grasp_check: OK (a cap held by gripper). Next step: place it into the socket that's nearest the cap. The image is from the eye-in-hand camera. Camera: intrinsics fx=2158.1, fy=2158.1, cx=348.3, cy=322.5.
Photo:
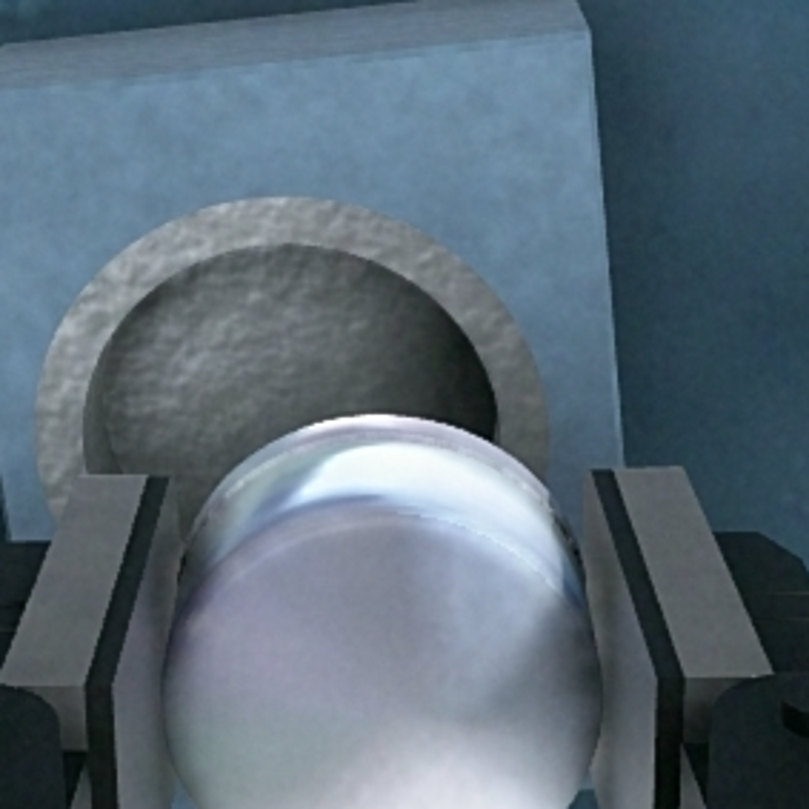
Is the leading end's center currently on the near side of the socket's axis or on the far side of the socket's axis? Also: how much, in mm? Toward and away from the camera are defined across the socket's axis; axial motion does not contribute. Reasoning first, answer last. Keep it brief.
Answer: Leading end at [382, 592], socket at [290, 442]
Gap along the axis ≈ 22.2 mm
Pushed straight in, it lands at [389, 489]
Its miss has a component of 33.6 px to the far side
Scale that way ≈ 11.09 px/mm
Offset = 33.6 / 11.09 = 3.0 mm
Answer: Far side, 3.0 mm
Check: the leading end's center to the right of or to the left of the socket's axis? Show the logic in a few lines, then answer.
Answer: Leading end at [382, 592], socket at [290, 442]
Gap along the axis ≈ 22.2 mm
Pushed straight in, it lands at [389, 489]
Its miss has a component of 103.5 px right
Scale that way ≈ 11.77 px/mm
Offset = 103.5 / 11.77 = 8.8 mm
Answer: Right
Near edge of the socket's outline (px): [316, 240]
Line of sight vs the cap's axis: 25 deg
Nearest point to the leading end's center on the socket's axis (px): [270, 539]
